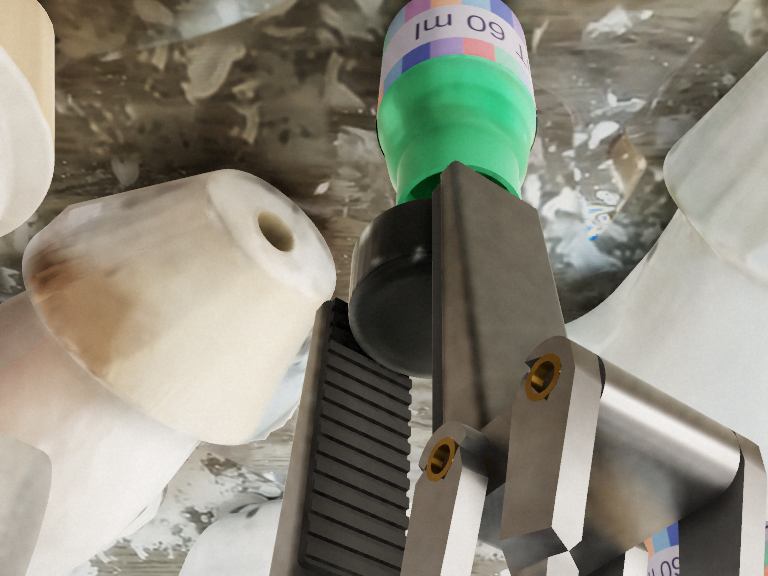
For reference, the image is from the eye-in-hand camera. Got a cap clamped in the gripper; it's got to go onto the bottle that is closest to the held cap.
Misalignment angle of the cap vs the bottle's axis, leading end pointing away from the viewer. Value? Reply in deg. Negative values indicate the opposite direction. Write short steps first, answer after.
Leading end at (436, 265)
10 mm back along its center line: (436, 296)
If it were straight, that would be at (436, 296)
The difference has a component of 0.3 px away from the viewer
At about 3.7 px/mm, that's 0.3 / 3.7 = 0.1 mm
Its tail end leans asin(0.1 / 10) = 1° that way, so its leading end points toward the viewer
Answer: -1
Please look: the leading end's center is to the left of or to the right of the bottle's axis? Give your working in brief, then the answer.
Leading end at (436, 265), bottle at (458, 218)
Gap along the axis ≈ 13.7 mm
Pushed straight on, it lands at (436, 225)
Its miss has a component of 22.7 px to the left
Scale that way ≈ 4.54 px/mm
Offset = 22.7 / 4.54 = 5.0 mm
Answer: left
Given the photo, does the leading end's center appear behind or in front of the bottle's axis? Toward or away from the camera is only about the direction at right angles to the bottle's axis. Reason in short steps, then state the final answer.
Leading end at (436, 265), bottle at (458, 218)
Gap along the axis ≈ 13.7 mm
Pushed straight on, it lands at (436, 225)
Its miss has a component of 7.5 px away from the viewer
Scale that way ≈ 3.63 px/mm
Offset = 7.5 / 3.63 = 2.1 mm
Answer: behind
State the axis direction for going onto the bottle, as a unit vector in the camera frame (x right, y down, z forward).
[0.04, -0.66, 0.75]
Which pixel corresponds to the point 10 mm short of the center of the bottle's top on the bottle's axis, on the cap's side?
(459, 246)
